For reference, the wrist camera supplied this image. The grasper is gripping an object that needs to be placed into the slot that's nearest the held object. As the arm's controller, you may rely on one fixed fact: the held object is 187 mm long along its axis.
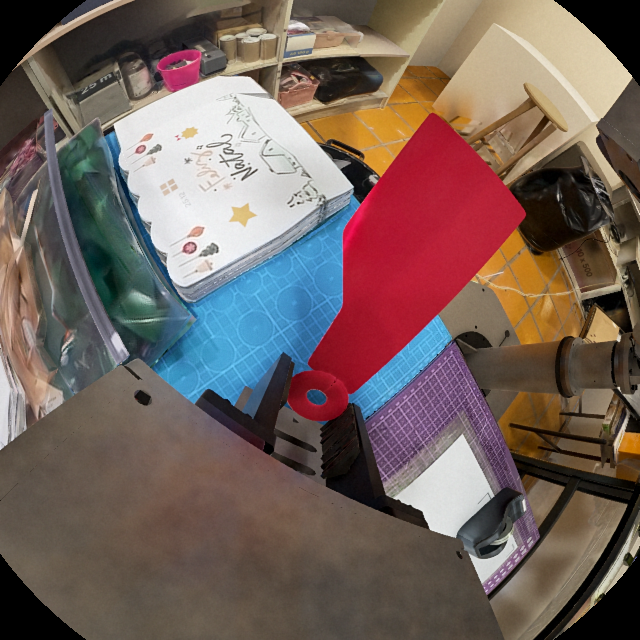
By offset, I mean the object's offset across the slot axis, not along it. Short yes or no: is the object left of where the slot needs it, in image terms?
Yes
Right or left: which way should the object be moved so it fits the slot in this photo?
right
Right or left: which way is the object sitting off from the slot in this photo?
left
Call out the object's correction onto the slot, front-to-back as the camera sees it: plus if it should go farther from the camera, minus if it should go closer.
+5 mm
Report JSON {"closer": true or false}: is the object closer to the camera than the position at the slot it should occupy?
{"closer": true}
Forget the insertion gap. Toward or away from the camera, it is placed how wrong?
Too much toward the camera
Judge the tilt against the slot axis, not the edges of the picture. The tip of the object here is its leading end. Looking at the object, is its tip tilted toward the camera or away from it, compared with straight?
away
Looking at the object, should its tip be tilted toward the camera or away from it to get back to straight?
toward
